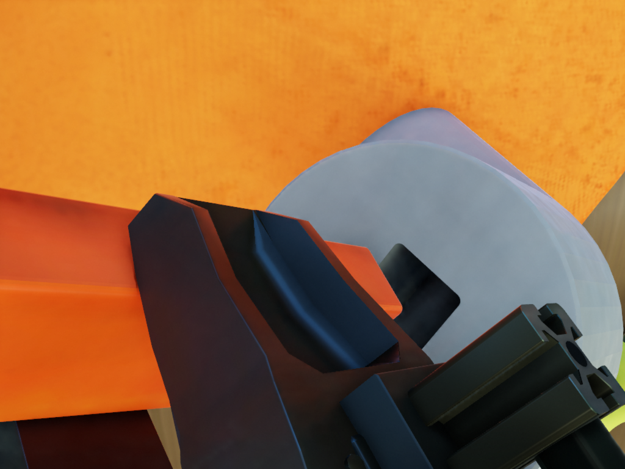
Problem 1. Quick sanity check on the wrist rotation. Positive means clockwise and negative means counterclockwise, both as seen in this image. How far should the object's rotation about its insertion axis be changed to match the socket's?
-13°
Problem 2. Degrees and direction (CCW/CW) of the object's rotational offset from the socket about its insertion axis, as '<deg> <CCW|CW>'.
13 CW
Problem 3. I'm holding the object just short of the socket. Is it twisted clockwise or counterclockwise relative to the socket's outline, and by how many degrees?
Clockwise, 13 degrees.
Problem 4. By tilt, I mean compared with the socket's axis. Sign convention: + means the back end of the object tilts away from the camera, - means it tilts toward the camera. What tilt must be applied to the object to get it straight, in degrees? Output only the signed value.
-9
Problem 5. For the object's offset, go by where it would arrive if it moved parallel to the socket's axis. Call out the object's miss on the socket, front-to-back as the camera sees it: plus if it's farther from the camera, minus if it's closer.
-1 mm
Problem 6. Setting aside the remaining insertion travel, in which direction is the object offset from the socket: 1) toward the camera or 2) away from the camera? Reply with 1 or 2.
1
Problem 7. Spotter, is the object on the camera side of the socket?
Yes
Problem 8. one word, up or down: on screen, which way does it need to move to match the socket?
down
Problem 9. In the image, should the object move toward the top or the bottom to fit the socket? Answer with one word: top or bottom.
bottom
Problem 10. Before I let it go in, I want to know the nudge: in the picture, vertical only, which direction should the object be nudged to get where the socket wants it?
Down
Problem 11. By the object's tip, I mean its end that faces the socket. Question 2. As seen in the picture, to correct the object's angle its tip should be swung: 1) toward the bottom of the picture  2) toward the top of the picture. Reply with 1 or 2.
2
